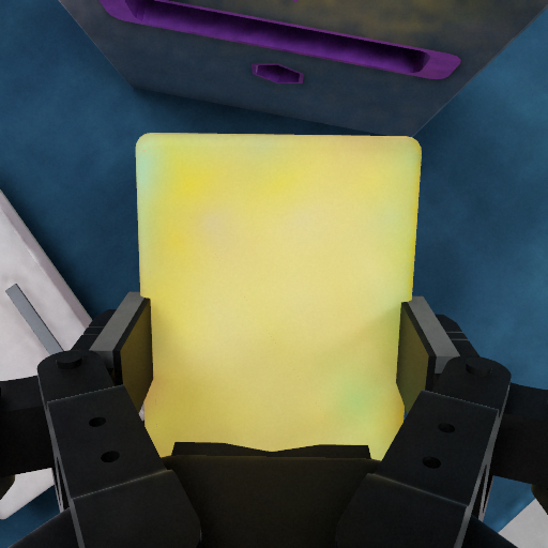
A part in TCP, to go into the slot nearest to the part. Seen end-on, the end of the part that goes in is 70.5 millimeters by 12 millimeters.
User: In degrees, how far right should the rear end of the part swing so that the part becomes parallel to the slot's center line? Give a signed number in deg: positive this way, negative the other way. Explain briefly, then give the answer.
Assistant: Leading end at [279, 133]
50 mm back along its center line: [275, 324]
If it were straight, that would be at [241, 330]
The difference has a component of 33.5 px right
At about 3.84 px/mm, that's 33.5 / 3.84 = 8.7 mm
Its rear end leans asin(8.7 / 50) = 10° that way, so its leading end points left
Final answer: -10

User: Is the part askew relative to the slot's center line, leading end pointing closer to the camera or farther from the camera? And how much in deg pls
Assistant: closer, 12°

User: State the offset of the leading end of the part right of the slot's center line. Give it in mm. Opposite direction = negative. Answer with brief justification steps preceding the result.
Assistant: Leading end at [279, 133], slot at [277, 36]
Gap along the axis ≈ 22.2 mm
Pushed straight in, it lands at [296, 46]
Its miss has a component of 20.2 px right
Scale that way ≈ 4.08 px/mm
Offset = 20.2 / 4.08 = 5.0 mm
Final answer: 5.0

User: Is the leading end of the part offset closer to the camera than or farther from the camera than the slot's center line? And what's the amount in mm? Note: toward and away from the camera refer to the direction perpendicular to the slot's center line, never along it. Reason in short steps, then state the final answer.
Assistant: Leading end at [279, 133], slot at [277, 36]
Gap along the axis ≈ 22.2 mm
Pushed straight in, it lands at [296, 46]
Its miss has a component of 5.5 px farther from the camera
Scale that way ≈ 1.57 px/mm
Offset = 5.5 / 1.57 = 3.5 mm
Final answer: farther, 3.5 mm
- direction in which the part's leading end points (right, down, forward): [0.02, -0.97, -0.23]
